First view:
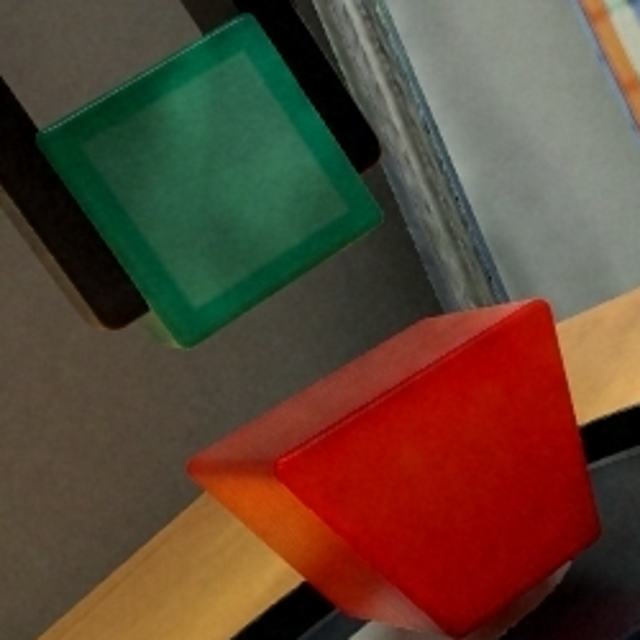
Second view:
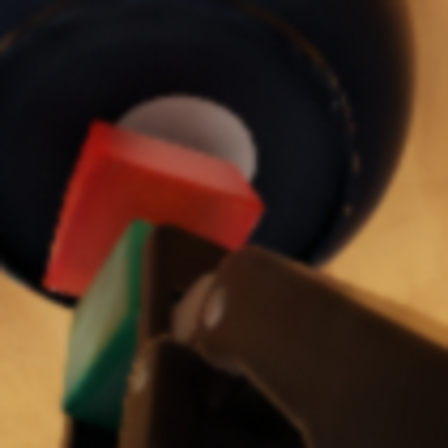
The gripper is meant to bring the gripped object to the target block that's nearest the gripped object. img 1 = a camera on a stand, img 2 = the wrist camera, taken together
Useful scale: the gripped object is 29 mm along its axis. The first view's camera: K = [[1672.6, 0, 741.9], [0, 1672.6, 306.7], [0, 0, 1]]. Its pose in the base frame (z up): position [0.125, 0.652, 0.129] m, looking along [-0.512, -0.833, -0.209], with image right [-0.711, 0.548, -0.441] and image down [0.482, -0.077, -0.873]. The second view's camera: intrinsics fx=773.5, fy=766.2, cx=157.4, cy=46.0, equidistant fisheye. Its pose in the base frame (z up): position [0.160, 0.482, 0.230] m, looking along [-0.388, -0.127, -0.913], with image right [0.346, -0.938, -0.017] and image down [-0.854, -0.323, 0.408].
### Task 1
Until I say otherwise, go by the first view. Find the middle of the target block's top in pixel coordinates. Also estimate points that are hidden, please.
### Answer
(358, 380)

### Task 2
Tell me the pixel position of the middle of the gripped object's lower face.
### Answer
(270, 285)

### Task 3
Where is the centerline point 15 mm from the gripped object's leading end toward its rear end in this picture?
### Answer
(200, 184)

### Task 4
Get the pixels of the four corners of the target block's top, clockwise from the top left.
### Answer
(179, 463), (426, 315), (547, 292), (271, 464)

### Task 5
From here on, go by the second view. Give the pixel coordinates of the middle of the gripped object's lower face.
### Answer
(160, 291)

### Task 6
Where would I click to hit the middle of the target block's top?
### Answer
(149, 252)

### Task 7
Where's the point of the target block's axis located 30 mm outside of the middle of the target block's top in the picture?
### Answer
(144, 349)

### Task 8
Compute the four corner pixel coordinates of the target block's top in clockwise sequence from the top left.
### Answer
(94, 156), (266, 209), (196, 332), (41, 289)

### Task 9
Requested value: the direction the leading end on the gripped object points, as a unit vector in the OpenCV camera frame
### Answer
[-0.02, -0.34, 0.94]

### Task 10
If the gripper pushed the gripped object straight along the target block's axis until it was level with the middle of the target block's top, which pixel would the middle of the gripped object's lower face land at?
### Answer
(162, 243)

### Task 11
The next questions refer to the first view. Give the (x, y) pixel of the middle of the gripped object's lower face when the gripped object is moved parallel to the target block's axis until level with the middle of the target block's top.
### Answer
(331, 394)

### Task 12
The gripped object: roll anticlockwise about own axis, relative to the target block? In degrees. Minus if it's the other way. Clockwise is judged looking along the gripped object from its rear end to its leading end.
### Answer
-9

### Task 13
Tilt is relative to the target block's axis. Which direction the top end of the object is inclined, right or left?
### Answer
It is inclined to the left.

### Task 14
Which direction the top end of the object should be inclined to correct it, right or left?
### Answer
It should be inclined to the right.
